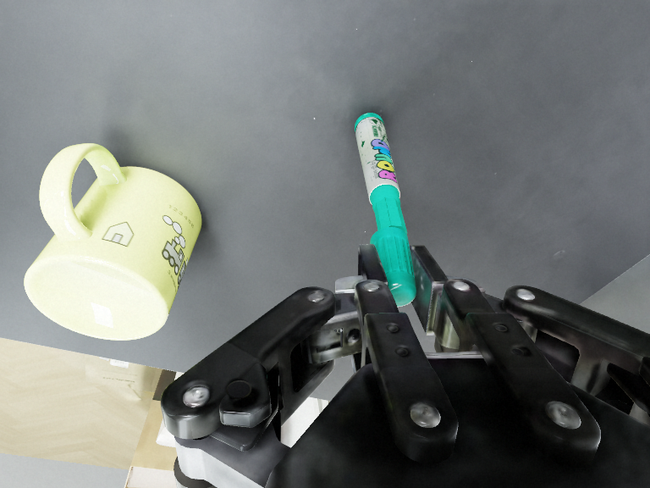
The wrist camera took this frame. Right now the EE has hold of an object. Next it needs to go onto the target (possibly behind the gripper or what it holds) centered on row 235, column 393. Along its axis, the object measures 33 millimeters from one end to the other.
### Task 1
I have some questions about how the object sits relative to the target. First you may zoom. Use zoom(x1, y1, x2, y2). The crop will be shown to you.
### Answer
zoom(330, 190, 460, 320)
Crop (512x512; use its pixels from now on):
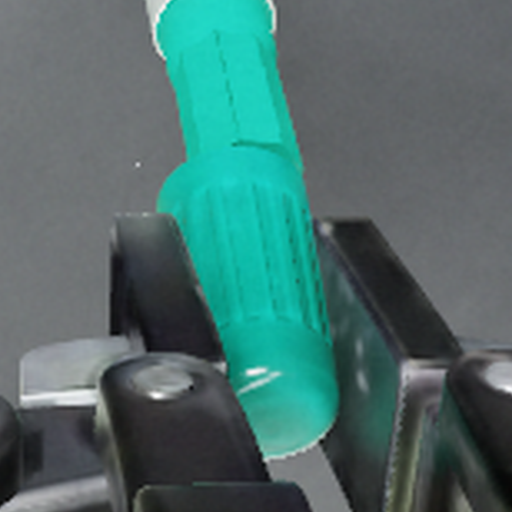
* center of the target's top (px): (248, 180)
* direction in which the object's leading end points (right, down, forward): [0.01, -0.69, 0.73]
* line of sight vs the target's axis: 42°
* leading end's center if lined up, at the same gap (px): (254, 206)
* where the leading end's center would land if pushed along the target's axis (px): (224, 175)

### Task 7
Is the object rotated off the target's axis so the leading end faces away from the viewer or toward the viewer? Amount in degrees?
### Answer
1° toward

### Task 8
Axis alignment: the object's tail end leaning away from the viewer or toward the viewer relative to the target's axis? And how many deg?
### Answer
1° away

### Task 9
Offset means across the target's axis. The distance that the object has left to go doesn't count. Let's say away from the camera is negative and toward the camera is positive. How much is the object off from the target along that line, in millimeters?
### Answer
+1.6 mm

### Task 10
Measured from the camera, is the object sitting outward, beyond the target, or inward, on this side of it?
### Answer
Inward
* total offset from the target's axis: 3.1 mm
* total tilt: 2°
